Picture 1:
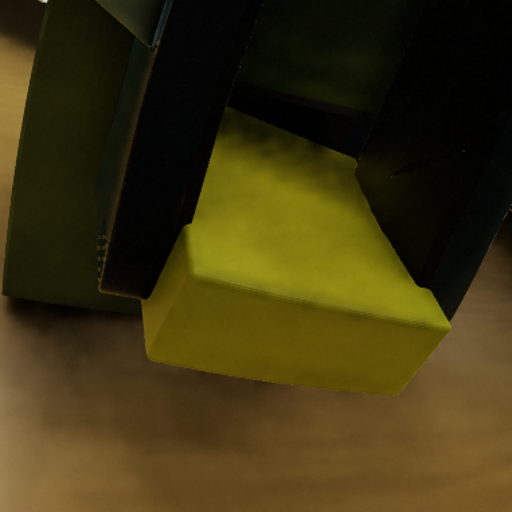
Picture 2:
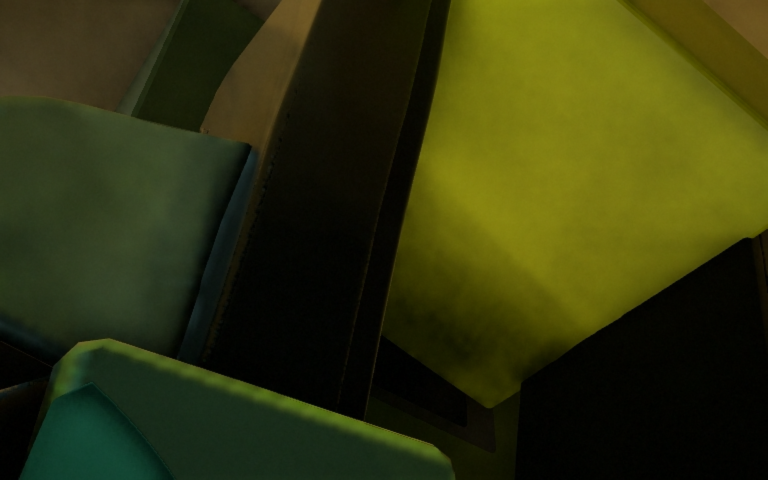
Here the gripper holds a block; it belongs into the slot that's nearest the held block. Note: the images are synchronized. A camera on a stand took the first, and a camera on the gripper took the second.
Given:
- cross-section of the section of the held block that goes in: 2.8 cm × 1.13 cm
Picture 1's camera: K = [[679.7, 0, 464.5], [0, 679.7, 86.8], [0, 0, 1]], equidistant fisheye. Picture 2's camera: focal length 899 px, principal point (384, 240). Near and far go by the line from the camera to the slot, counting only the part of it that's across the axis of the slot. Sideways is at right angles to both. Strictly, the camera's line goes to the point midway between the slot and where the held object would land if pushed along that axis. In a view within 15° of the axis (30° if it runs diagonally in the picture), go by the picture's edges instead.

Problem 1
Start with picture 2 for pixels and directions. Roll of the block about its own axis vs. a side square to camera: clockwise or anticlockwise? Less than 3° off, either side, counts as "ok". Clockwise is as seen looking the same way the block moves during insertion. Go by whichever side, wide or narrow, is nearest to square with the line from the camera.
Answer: Anticlockwise
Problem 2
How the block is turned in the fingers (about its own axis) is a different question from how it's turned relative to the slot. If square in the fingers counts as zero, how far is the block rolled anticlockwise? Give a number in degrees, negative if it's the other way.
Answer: -8.9
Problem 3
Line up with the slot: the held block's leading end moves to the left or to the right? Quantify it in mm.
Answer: 0 mm
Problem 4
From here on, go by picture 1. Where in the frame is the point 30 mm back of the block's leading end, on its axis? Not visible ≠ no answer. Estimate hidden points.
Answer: (305, 328)
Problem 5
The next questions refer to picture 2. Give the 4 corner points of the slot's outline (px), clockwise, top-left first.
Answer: (201, 185), (463, 327), (467, 430), (169, 284)
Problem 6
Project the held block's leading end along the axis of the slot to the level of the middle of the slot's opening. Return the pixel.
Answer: (336, 312)
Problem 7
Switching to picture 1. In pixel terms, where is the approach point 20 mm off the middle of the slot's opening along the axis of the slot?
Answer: (270, 237)
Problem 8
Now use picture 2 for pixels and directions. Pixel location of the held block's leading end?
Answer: (371, 276)
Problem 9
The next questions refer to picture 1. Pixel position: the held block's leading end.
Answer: (248, 156)
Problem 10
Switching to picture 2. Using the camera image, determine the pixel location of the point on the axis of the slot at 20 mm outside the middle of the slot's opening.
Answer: (479, 159)
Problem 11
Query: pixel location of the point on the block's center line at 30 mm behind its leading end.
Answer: (641, 32)
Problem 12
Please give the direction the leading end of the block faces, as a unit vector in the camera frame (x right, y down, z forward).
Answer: [-0.59, 0.55, 0.59]
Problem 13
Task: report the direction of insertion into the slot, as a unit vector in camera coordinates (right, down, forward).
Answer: [-0.58, 0.60, 0.55]
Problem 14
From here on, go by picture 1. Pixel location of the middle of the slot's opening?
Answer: (243, 134)
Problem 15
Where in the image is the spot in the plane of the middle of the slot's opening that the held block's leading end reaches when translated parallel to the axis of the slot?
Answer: (242, 131)
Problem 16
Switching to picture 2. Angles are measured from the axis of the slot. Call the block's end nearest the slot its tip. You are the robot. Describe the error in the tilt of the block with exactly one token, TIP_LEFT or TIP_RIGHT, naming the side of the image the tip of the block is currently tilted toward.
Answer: TIP_LEFT
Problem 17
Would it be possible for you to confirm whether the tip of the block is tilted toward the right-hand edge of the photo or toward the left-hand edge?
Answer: It is tilted toward the left-hand edge.
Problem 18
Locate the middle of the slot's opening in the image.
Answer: (334, 308)
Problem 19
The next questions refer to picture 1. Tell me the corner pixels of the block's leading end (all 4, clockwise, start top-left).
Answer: (170, 79), (357, 157), (316, 218), (132, 153)
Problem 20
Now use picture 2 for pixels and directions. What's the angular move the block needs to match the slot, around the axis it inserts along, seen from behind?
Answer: 10.4 degrees counterclockwise
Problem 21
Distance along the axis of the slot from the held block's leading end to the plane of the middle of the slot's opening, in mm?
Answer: 5 mm
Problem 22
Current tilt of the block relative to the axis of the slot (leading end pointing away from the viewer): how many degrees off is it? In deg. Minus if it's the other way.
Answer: +3.1
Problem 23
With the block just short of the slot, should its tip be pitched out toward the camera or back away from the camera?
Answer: Out toward the camera
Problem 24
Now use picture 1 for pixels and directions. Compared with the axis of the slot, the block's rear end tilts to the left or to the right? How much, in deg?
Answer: Right, 1.1°
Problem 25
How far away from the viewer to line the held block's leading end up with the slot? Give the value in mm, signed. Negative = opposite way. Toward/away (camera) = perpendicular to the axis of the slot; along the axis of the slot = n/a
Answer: 0
